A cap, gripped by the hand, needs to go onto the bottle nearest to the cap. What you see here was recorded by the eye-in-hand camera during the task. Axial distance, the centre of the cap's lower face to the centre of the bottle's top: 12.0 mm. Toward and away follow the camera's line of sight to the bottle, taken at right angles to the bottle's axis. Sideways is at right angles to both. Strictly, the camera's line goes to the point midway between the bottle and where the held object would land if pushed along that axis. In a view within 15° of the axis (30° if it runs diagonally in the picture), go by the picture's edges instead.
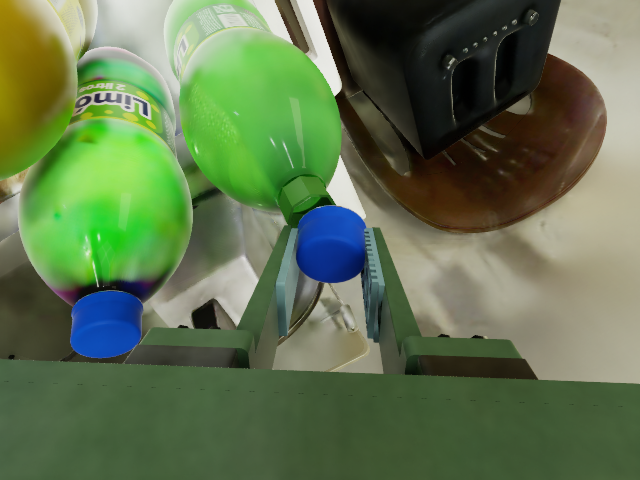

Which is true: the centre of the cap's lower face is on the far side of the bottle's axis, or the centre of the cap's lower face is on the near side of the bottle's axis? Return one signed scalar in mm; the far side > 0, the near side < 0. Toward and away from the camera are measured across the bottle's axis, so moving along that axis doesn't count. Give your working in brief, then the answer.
Leading end at (332, 232), bottle at (312, 215)
Gap along the axis ≈ 12.0 mm
Pushed straight on, it lands at (322, 216)
Its miss has a component of 5.6 px to the far side
Scale that way ≈ 1.52 px/mm
Offset = 5.6 / 1.52 = 3.7 mm
Answer: 3.7
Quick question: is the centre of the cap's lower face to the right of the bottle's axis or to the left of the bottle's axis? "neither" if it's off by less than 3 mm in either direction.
right
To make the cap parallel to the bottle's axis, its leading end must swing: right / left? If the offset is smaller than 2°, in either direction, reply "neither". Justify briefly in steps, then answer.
Leading end at (332, 232)
10 mm back along its center line: (331, 248)
If it were straight, that would be at (340, 247)
The difference has a component of 8.6 px left
At about 2.31 px/mm, that's 8.6 / 2.31 = 3.7 mm
Its tail end leans asin(3.7 / 10) = 22° that way, so its leading end points right
Answer: left
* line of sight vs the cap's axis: 43°
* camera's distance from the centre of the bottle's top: 16.7 cm
